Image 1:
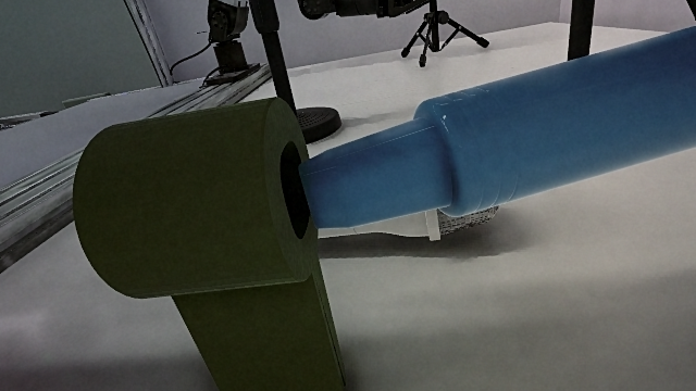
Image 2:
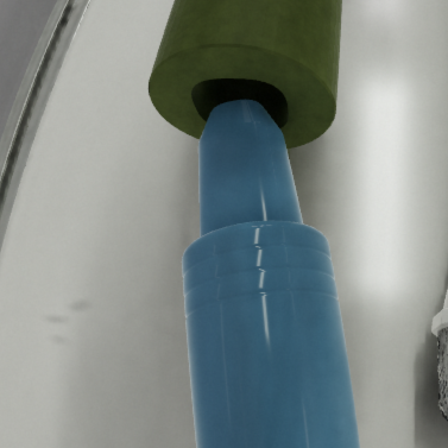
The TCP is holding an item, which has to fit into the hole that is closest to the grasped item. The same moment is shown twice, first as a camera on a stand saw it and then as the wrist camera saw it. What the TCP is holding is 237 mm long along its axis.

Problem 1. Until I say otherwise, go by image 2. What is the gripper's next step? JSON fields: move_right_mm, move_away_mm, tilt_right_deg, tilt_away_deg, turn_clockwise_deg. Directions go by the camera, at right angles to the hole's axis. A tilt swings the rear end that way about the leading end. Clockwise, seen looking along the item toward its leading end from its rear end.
{"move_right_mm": -0.1, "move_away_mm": -2.5, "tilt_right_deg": -13, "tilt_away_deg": 6, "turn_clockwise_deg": 0}
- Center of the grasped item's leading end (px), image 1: (306, 197)
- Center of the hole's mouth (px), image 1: (296, 189)
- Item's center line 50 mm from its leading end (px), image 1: (484, 146)
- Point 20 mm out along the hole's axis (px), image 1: (373, 178)
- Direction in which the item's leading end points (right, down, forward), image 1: [-0.96, 0.27, -0.09]
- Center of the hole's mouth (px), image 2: (240, 107)
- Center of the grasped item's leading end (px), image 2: (239, 119)
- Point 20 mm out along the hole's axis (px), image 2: (228, 178)
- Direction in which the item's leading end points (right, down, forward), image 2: [-0.11, -0.96, 0.28]
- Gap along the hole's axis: 2.1 mm
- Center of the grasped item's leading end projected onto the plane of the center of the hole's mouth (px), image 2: (240, 112)
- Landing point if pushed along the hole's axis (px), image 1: (298, 198)
